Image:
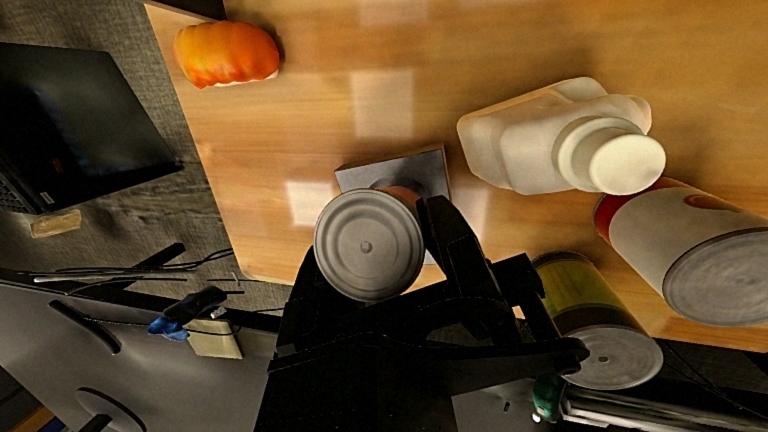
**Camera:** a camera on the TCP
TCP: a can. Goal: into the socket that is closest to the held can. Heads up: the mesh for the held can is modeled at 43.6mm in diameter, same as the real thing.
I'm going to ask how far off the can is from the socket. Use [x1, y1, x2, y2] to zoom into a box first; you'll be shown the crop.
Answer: [290, 150, 520, 380]
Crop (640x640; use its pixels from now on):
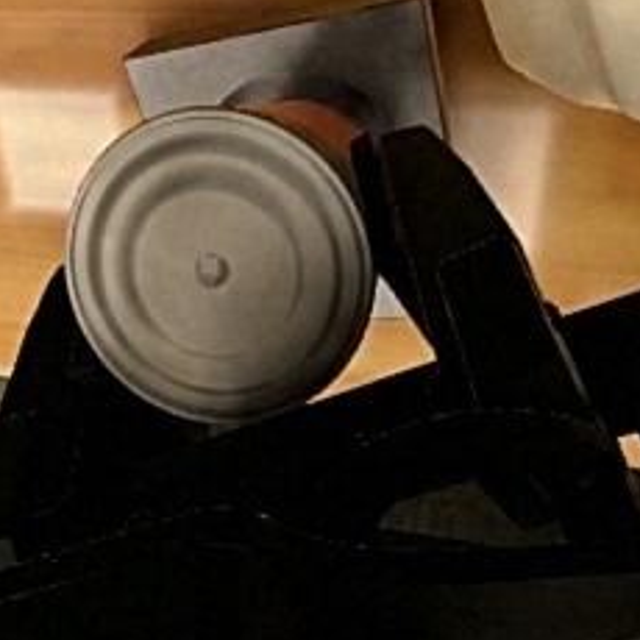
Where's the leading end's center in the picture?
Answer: (299, 199)
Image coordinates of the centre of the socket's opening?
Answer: (300, 172)
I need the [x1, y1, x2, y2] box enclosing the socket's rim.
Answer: [200, 70, 406, 261]
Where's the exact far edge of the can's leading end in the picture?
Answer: (258, 285)
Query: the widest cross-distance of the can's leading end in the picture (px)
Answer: 203
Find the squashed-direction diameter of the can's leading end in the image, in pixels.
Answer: 195
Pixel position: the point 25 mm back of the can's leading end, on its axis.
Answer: (272, 221)
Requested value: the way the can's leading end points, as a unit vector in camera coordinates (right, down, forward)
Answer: [0.25, -0.13, 0.96]
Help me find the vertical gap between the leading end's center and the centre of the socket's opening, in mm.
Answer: 9.5
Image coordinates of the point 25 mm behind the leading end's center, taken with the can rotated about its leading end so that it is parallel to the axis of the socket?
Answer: (273, 261)
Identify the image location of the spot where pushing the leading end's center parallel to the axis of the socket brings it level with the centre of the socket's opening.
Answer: (306, 180)
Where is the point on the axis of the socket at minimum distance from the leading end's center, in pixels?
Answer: (292, 191)
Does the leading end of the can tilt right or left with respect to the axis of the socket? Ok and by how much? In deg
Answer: 7° right
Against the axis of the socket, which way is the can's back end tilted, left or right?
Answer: left
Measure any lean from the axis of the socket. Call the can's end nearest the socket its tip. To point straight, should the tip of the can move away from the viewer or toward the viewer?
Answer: toward
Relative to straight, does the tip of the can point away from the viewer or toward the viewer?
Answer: away
